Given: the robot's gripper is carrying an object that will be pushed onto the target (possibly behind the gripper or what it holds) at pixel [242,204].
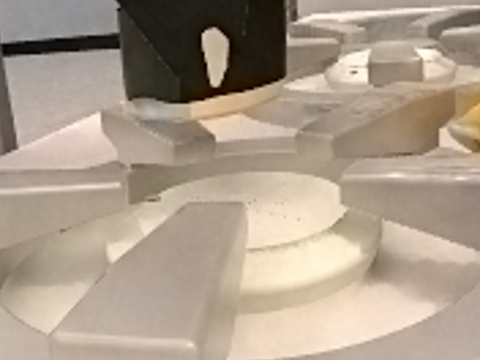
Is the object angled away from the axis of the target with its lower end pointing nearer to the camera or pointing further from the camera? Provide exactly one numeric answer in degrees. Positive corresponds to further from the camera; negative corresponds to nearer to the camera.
-1

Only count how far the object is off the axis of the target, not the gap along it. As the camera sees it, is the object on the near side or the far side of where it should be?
the far side

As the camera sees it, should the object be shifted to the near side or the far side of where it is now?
the near side

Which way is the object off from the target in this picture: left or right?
left

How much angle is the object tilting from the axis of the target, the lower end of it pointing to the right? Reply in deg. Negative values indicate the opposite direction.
1

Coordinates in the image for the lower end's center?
(204, 105)

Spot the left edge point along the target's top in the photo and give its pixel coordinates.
(134, 214)

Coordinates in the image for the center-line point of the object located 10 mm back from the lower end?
(197, 56)

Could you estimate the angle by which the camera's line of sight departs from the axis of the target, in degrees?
70

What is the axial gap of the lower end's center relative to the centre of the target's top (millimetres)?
19.0

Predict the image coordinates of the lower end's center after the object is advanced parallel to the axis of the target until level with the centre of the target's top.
(213, 194)

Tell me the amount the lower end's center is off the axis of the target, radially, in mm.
10.0
